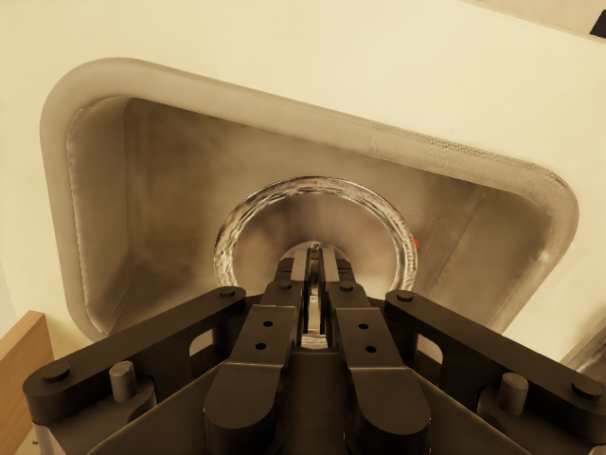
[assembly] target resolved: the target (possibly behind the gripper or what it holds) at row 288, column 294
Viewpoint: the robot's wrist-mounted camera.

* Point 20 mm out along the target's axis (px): (291, 316)
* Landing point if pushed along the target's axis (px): (314, 262)
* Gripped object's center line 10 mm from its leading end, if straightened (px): (314, 281)

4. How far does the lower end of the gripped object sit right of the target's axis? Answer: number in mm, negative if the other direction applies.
9.9

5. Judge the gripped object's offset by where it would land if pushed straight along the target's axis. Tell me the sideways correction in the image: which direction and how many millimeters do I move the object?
Left, 9.9 mm
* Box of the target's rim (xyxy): [52, 70, 585, 410]
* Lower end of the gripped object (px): (314, 268)

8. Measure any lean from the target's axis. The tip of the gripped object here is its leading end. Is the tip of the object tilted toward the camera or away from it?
away

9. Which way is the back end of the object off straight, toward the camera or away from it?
Toward the camera, by 3°.

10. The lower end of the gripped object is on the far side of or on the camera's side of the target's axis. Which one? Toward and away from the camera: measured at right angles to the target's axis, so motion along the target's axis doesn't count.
Camera's side

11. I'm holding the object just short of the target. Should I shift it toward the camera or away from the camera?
I should shift it away from the camera.
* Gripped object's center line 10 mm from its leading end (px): (314, 280)
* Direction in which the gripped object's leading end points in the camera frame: [0.04, -0.48, 0.88]
